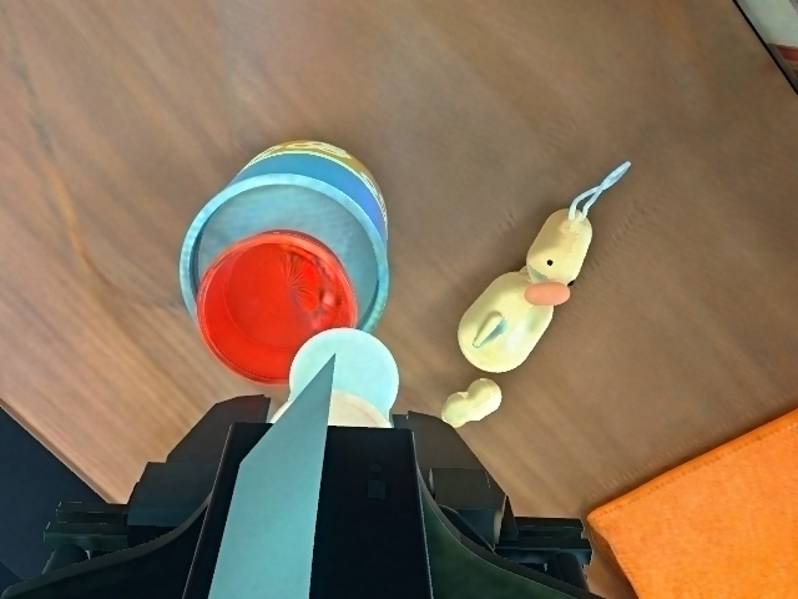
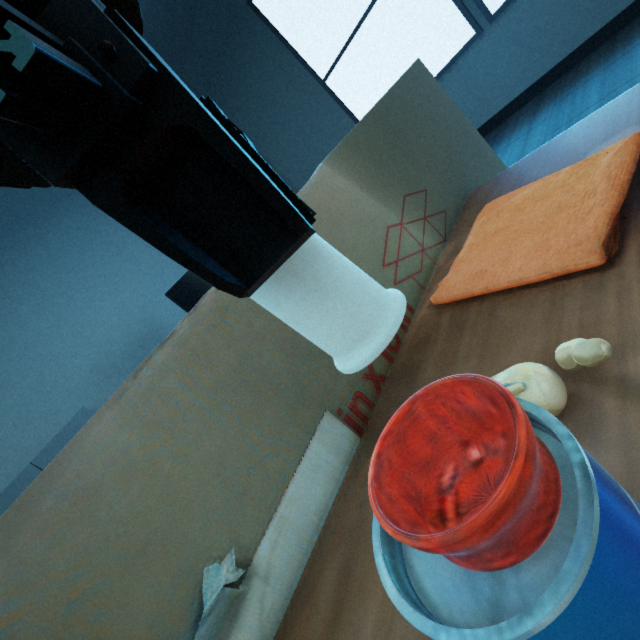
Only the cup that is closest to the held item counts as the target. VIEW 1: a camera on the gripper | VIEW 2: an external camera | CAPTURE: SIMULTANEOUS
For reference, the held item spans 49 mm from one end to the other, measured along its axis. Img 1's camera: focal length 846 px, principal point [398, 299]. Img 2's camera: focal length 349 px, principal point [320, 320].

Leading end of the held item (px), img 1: [344, 379]
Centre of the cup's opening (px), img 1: [276, 313]
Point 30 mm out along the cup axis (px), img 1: [262, 351]
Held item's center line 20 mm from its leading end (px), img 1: [339, 406]
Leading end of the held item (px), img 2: [371, 332]
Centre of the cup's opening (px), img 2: [432, 445]
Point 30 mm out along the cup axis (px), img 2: [351, 377]
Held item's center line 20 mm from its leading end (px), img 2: [318, 292]
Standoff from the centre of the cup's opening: 25.8 mm
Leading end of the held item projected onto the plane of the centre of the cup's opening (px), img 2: [428, 384]
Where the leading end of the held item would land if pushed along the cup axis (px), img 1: [348, 344]

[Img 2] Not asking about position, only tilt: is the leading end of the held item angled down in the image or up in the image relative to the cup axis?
Up

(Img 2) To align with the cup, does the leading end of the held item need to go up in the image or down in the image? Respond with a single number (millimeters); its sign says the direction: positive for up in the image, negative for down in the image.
-12.5

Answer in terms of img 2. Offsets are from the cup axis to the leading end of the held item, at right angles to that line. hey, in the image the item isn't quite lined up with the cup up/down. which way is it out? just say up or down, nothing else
up

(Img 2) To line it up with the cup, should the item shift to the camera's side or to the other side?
the camera's side
